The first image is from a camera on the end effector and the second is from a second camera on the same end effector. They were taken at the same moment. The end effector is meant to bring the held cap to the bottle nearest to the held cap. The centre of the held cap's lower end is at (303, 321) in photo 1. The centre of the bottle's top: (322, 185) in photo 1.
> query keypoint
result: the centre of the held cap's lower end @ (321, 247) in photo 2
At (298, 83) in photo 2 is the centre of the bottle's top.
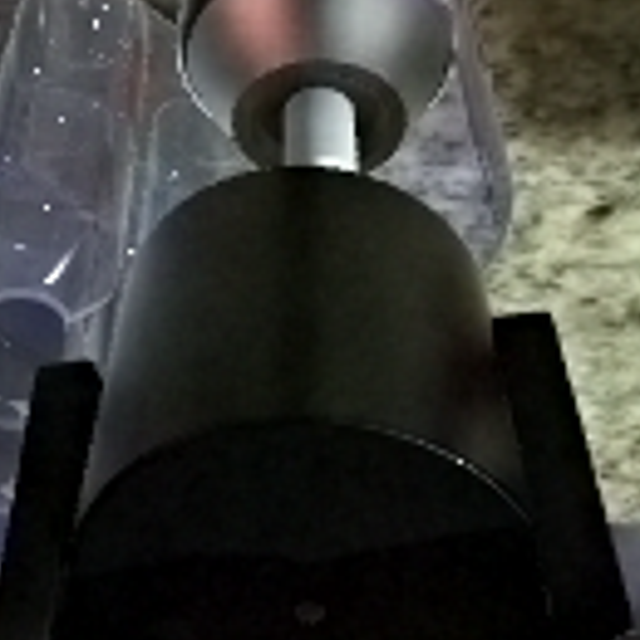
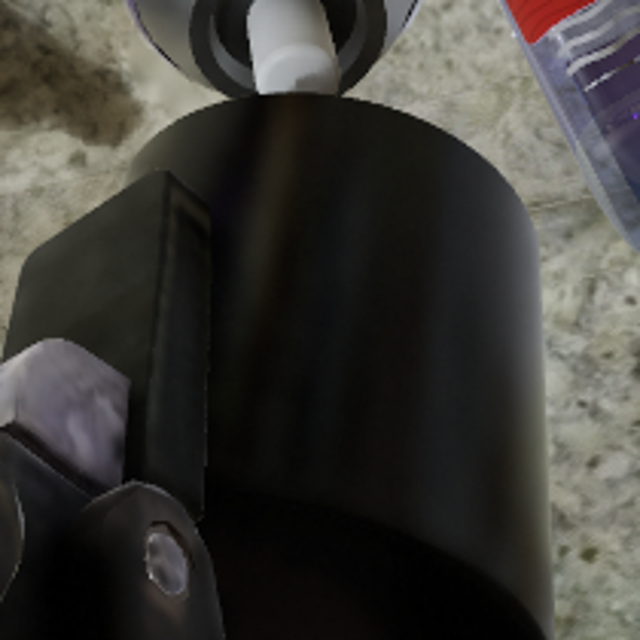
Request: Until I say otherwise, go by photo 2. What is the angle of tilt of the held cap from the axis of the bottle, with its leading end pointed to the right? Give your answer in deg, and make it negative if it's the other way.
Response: 14.6

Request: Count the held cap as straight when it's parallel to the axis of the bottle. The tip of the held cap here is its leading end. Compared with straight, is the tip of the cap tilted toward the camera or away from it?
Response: The tip is tilted 6.2° toward the camera.

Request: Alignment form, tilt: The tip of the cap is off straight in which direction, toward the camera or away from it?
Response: The tip is off straight by 6.2° toward the camera.

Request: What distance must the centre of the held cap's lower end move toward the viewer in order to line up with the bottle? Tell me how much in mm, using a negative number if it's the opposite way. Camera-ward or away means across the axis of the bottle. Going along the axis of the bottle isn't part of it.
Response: 4

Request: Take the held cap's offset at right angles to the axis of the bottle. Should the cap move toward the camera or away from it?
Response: toward
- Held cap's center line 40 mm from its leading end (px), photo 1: (307, 559)
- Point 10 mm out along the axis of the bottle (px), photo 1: (324, 234)
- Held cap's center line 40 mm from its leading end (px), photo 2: (277, 581)
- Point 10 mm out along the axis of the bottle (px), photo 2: (307, 127)
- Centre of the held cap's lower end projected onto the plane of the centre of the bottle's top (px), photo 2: (296, 110)
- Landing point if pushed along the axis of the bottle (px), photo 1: (299, 175)

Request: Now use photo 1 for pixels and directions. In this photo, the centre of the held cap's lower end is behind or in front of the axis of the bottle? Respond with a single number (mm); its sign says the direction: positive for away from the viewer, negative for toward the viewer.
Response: -3

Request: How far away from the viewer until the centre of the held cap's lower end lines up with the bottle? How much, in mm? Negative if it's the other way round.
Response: 3
